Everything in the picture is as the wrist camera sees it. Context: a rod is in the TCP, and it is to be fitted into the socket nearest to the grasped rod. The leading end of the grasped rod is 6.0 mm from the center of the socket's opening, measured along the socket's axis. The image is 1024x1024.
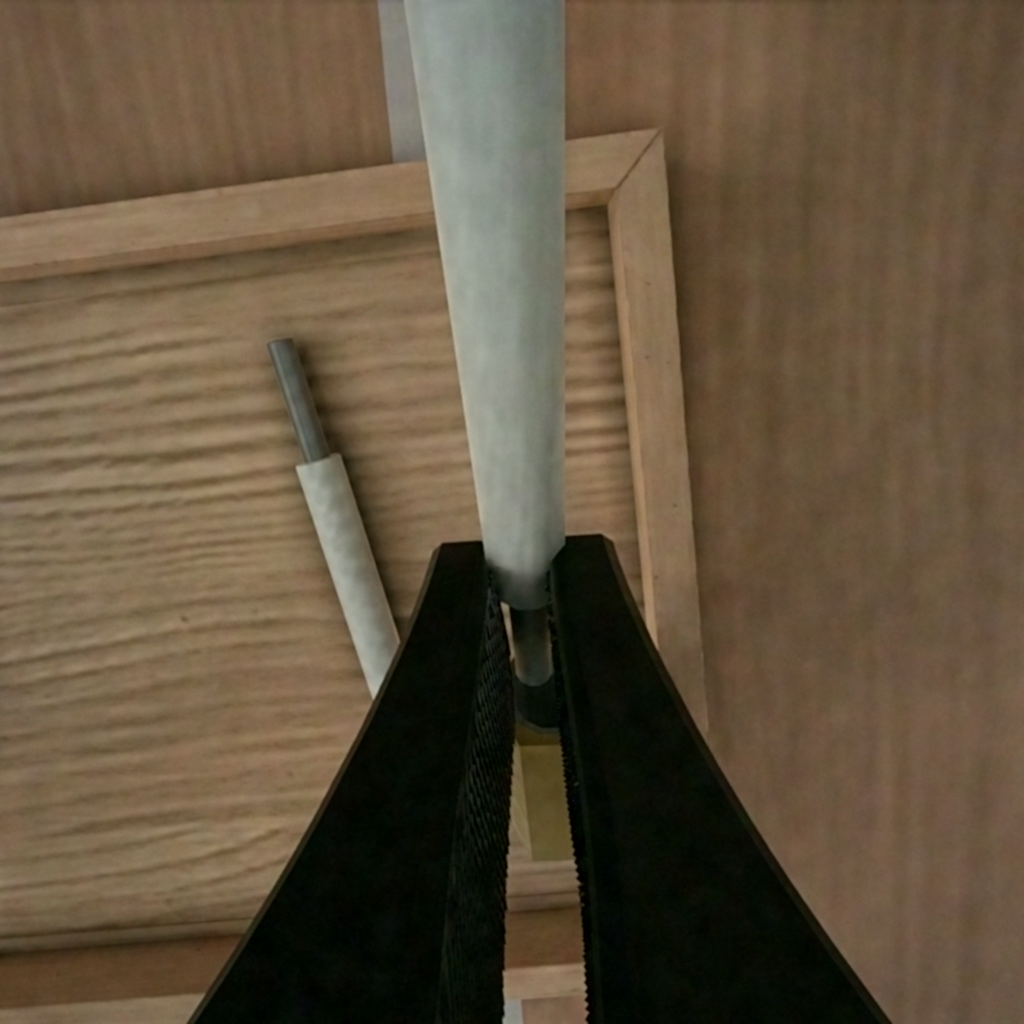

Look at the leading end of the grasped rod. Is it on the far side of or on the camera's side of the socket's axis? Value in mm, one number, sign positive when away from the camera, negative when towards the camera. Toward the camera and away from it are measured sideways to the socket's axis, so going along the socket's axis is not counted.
+0.2
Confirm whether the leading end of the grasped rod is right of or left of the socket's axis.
Left
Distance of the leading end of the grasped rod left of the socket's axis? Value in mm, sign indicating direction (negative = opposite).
+2.0
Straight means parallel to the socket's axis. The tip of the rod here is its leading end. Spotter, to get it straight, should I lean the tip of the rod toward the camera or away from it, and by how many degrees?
Toward the camera, 6°
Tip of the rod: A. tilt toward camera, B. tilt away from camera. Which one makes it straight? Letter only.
A
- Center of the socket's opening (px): [550, 694]
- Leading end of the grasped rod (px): [534, 670]
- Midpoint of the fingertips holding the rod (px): [529, 578]
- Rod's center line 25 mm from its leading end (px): [526, 563]
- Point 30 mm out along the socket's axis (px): [543, 549]
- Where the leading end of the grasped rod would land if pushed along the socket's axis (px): [535, 694]
